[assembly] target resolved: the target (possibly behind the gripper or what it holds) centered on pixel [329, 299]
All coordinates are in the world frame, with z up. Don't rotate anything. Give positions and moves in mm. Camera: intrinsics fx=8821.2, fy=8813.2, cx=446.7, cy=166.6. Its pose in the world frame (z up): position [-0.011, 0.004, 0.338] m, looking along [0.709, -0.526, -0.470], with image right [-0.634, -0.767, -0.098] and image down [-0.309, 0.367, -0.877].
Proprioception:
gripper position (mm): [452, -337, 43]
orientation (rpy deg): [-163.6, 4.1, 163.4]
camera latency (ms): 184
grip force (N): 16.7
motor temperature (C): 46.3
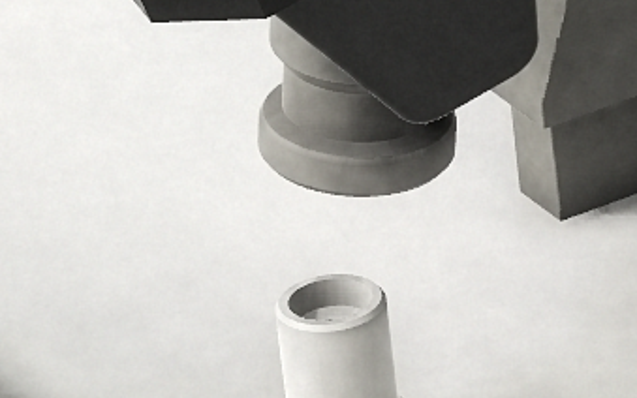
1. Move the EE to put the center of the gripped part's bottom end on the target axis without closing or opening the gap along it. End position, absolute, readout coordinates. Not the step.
[453, -334, 43]
